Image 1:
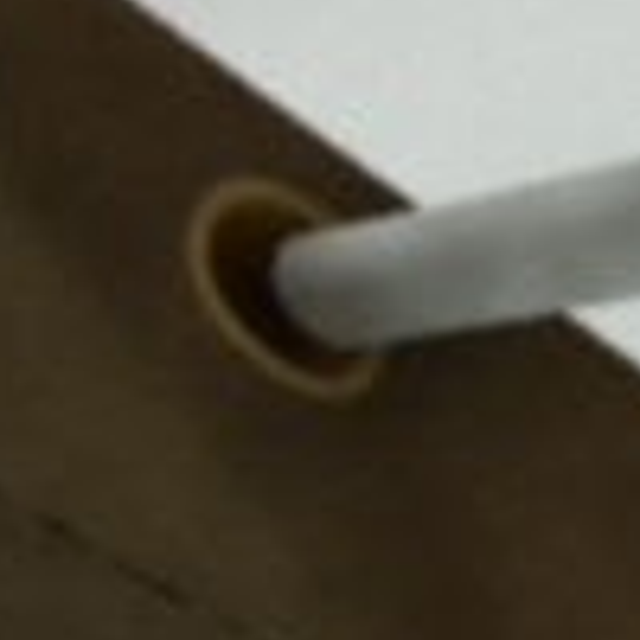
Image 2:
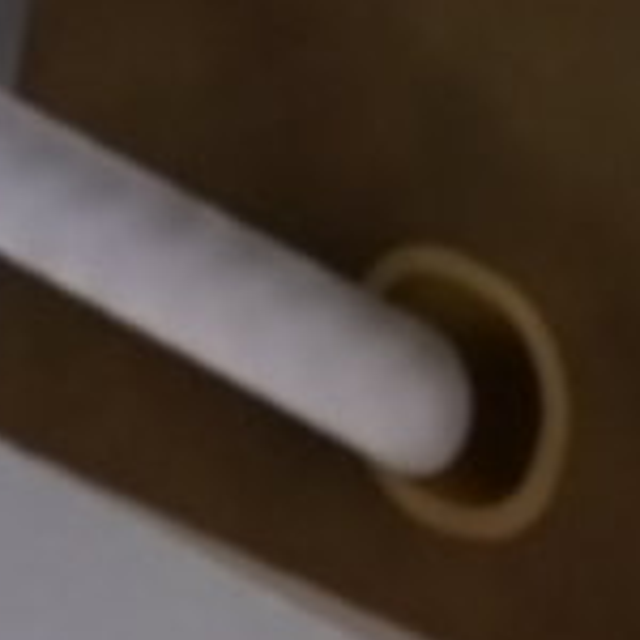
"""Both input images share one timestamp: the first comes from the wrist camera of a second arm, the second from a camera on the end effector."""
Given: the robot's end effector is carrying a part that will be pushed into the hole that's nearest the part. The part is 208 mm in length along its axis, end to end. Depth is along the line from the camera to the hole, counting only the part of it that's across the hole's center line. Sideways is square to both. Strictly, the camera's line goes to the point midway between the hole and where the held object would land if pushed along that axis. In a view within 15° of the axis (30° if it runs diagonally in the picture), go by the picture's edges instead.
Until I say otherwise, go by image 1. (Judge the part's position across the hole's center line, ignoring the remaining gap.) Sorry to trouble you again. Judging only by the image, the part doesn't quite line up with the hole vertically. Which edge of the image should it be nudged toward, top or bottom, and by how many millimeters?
Top, 0.6 mm
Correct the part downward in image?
No
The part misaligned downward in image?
Yes
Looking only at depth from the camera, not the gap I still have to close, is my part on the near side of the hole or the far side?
It's on the far side.
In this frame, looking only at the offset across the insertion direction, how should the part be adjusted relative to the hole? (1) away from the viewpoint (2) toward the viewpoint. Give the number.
2
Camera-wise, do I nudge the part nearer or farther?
nearer
